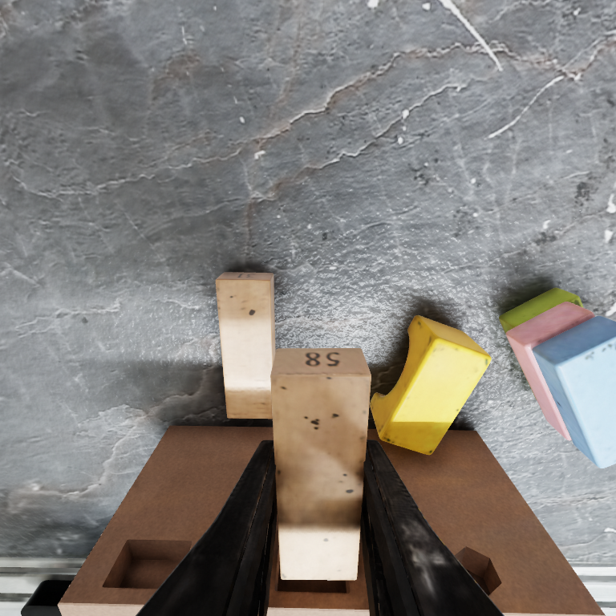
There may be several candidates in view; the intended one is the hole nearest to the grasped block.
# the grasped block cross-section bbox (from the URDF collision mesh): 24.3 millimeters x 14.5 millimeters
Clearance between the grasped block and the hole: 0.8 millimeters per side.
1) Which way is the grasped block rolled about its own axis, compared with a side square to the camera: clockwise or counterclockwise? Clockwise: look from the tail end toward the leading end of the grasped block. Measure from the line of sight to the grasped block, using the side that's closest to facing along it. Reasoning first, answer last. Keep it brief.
Across its leading end, its midline runs from (282, 556) to (353, 556)
Square to the camera, that would run from (282, 555) to (354, 557)
So it's rolled about 2° counterclockwise
Answer: Counterclockwise
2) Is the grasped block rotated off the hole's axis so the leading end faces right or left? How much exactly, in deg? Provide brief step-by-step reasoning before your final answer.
Leading end at (318, 556)
50 mm back along its center line: (319, 437)
If it were straight, that would be at (321, 438)
The difference has a component of 2.2 px left
At about 3.5 px/mm, that's 2.2 / 3.5 = 0.6 mm
Its tail end leans asin(0.6 / 50) = 1° that way, so its leading end points right
Answer: 1 degree right
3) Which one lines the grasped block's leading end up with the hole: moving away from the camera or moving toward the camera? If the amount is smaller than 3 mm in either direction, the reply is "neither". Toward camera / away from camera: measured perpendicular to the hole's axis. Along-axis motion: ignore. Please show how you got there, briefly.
Leading end at (318, 556), hole at (312, 566)
Gap along the axis ≈ 12.1 mm
Pushed straight in, it lands at (317, 579)
Its miss has a component of 13.1 px toward the camera
Scale that way ≈ 3.16 px/mm
Offset = 13.1 / 3.16 = 4.1 mm
Answer: Away
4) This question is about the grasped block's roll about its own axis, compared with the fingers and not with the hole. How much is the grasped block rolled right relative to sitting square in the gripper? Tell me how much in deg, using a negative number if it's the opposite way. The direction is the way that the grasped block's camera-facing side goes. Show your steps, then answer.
Across its leading end, its midline runs from (282, 556) to (353, 556)
Square in the fingers, that would run from (282, 555) to (354, 557)
So it's rolled about 1° right
Answer: +1
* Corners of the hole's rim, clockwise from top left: (279, 542), (345, 543), (350, 593), (274, 591)
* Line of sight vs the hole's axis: 31 degrees
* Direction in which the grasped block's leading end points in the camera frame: [0.00, 0.94, 0.33]
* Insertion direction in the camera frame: [-0.01, 0.94, 0.34]
